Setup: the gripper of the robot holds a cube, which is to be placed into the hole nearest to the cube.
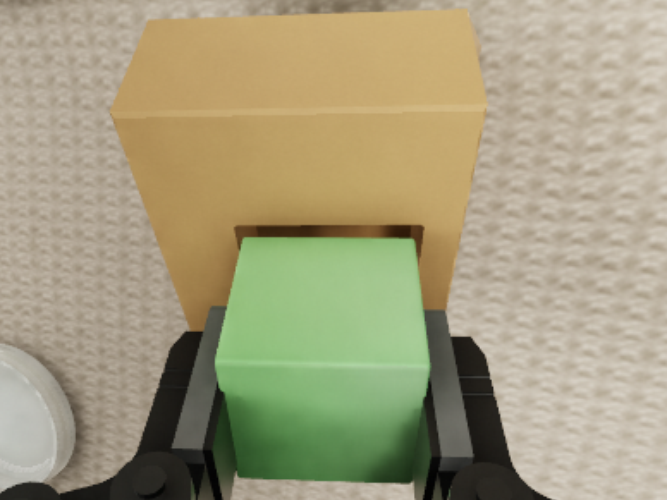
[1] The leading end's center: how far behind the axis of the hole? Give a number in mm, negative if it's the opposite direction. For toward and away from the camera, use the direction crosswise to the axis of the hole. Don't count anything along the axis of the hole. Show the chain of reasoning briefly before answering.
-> Leading end at (328,299), hole at (330,285)
Gap along the axis ≈ 7.6 mm
Pushed straight in, it lands at (329,274)
Its miss has a component of 11.1 px toward the viewer
Scale that way ≈ 2.67 px/mm
Offset = 11.1 / 2.67 = 4.2 mm
Answer: -4.2
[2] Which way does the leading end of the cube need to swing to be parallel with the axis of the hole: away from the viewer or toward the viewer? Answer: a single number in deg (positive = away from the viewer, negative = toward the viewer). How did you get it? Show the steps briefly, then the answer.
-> If it were straight, the cube would be seen about 52° from end-on
It's seen about 42° from end-on
Its back end leans 52 - 42 = 10° toward the viewer, so its leading end points away from the viewer
Answer: -10
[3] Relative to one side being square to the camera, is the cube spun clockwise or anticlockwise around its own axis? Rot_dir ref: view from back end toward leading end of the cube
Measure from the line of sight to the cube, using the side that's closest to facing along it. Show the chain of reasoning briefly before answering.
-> Across its leading end, its midline runs from (250,298) to (408,301)
Square to the camera, that would run from (250,296) to (407,303)
So it's rolled about 2° anticlockwise
Answer: anticlockwise
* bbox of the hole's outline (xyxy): [233, 224, 424, 334]
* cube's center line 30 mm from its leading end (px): (323,404)
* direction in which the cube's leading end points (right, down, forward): [0.06, -0.67, 0.74]
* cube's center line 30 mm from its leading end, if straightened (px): (323,419)
